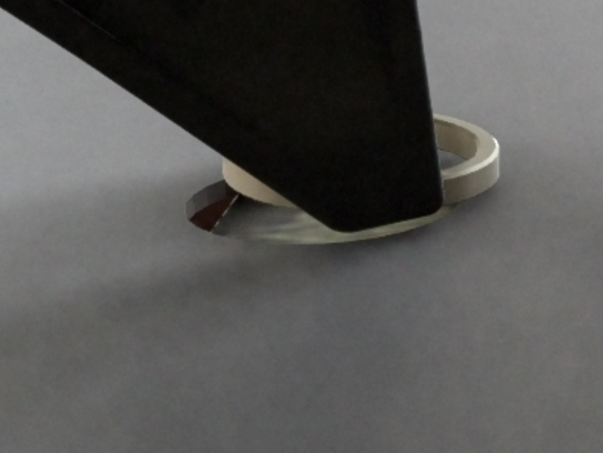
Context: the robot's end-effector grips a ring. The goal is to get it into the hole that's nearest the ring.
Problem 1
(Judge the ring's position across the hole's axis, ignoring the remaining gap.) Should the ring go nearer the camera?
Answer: Yes
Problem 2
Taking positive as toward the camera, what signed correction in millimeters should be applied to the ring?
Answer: +4.1 mm
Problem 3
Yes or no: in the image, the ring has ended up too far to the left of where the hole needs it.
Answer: No
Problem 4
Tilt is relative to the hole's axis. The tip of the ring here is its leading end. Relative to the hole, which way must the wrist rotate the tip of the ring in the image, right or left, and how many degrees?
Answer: Right, 3 degrees
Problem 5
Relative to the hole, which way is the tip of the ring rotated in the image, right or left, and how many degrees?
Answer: Left, 3 degrees
